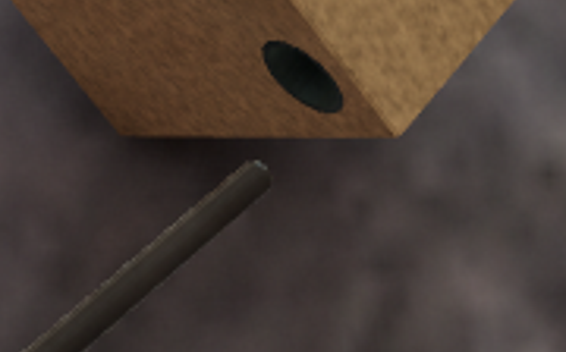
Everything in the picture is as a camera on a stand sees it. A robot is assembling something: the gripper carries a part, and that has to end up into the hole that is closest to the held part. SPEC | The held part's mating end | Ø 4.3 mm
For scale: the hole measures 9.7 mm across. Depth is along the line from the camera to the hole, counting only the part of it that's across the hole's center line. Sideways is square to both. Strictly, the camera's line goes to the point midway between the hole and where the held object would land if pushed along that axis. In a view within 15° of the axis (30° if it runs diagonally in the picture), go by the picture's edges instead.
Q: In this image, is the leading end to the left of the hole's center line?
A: No
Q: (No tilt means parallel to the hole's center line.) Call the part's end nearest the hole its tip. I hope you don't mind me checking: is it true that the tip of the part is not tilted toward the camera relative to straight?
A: No
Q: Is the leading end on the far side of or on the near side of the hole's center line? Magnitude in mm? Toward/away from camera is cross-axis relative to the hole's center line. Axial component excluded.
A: 4.5 mm to the near side
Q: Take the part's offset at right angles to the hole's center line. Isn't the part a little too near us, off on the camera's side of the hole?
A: Yes
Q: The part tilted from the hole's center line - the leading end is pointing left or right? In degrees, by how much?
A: 8° right
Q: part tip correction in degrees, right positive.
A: -8
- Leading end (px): (264, 170)
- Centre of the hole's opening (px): (302, 77)
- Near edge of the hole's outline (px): (314, 63)
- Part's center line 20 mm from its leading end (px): (132, 284)
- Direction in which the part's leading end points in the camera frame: [0.69, -0.61, 0.39]
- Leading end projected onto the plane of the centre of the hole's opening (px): (337, 85)
